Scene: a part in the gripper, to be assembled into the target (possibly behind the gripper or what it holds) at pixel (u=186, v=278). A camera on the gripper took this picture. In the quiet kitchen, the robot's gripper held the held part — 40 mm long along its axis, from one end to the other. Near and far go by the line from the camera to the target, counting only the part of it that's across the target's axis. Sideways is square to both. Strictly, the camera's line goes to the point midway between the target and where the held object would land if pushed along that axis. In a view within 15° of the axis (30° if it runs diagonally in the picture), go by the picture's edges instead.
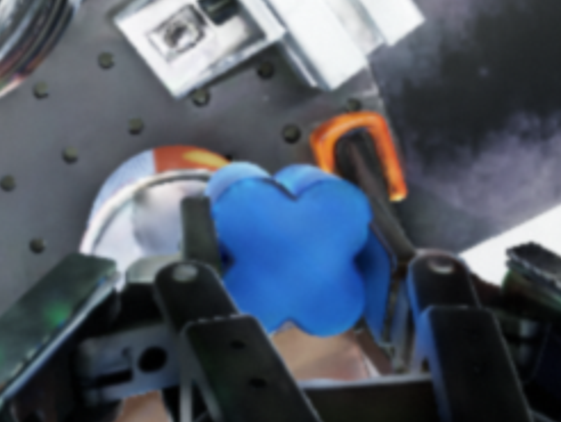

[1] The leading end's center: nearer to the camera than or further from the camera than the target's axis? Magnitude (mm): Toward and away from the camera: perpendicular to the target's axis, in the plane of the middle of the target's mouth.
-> nearer, 5.5 mm

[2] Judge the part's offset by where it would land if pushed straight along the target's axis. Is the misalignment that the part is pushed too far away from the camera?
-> No

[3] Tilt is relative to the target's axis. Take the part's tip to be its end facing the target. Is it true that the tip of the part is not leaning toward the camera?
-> Yes

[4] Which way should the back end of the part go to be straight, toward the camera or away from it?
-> Away from the camera, by 5°.
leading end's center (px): [269, 228]
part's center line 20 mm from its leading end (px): [279, 242]
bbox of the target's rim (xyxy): [88, 181, 283, 367]
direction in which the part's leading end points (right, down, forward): [-0.01, -0.15, 0.99]
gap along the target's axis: 7.5 mm
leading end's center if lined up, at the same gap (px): [188, 286]
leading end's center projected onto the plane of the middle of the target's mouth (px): [264, 222]
